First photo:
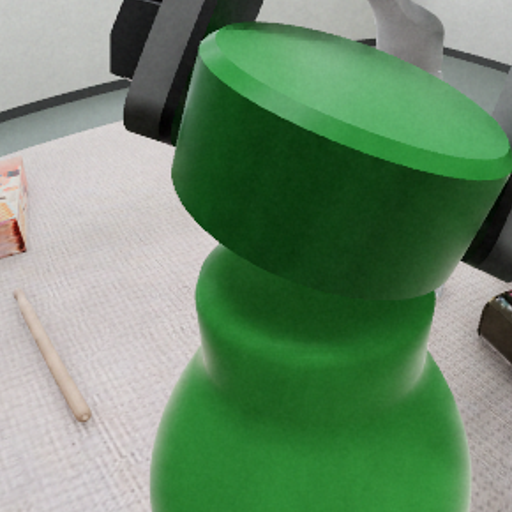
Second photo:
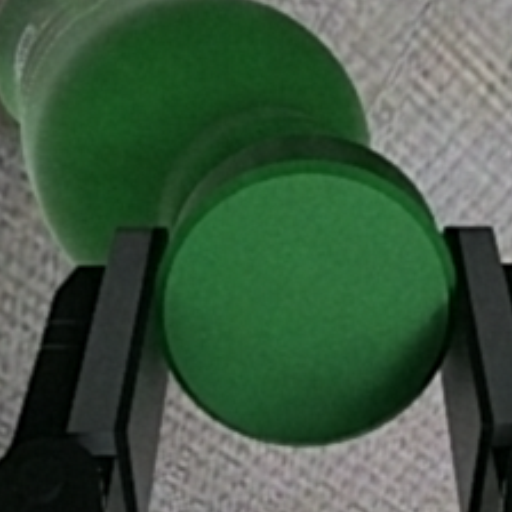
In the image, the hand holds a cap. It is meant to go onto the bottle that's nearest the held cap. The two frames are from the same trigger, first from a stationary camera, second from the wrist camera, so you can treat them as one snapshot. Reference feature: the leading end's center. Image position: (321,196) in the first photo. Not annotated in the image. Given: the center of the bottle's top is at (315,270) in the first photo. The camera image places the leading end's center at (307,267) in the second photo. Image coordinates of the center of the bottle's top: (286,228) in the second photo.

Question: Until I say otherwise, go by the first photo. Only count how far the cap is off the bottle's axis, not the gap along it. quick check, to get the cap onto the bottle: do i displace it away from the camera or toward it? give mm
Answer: toward the camera, 2.9 mm
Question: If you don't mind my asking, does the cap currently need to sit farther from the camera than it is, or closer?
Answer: closer
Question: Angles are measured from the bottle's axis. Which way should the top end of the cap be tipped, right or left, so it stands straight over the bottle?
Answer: It should be tipped left.
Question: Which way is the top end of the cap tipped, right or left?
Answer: It's tipped right.
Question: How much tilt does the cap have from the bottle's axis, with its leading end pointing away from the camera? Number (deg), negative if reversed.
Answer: 3
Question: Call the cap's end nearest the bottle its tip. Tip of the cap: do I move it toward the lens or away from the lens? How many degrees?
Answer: Toward the lens, 3°
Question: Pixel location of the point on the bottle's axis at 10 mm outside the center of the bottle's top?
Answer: (316,206)
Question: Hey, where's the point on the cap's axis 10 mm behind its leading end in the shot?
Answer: (347,130)
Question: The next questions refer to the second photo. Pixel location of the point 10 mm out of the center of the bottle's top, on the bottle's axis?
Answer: (307,247)
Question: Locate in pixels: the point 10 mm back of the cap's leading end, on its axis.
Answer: (307,291)
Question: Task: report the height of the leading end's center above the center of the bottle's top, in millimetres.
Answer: 10.1
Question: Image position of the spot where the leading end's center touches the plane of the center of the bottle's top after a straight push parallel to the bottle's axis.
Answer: (286,247)
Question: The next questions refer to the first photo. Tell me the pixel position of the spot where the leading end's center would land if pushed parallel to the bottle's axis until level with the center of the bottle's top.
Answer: (319,259)
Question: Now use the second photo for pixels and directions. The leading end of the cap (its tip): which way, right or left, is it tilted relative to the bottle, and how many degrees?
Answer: Right, 18°
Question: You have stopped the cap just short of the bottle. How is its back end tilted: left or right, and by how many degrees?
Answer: Left, 18°
